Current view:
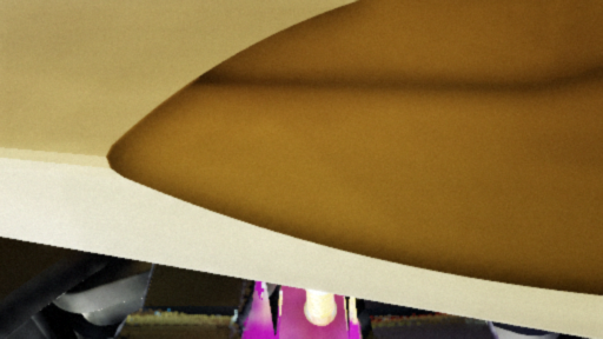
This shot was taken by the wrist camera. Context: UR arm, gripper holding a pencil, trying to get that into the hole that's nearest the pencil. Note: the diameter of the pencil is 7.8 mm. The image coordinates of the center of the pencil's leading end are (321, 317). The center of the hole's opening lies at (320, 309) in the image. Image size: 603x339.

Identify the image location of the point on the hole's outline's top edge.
(320, 294)

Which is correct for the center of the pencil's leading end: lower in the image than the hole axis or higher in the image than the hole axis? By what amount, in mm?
Lower, 3 mm

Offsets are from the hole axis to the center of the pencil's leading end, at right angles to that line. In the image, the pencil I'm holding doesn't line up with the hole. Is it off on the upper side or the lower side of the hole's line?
lower

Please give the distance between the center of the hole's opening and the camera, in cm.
17.2 cm

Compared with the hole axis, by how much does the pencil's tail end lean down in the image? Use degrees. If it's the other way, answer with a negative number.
-22

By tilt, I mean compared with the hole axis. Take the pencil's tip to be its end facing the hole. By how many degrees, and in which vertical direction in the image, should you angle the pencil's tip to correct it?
22° up

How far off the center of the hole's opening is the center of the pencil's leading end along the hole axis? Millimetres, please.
Unclear when looking along the axis: probably 0 to 14 mm. A look from the side would help.

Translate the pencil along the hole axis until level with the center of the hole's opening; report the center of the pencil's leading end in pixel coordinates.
(321, 319)

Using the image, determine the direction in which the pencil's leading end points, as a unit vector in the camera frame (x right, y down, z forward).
[0.05, 0.76, 0.65]

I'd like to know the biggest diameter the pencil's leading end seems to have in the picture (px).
22 px

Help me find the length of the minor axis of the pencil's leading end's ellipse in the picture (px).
19 px

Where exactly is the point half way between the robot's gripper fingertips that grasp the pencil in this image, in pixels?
(309, 71)

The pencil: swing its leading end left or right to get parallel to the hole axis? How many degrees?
Left, 2°
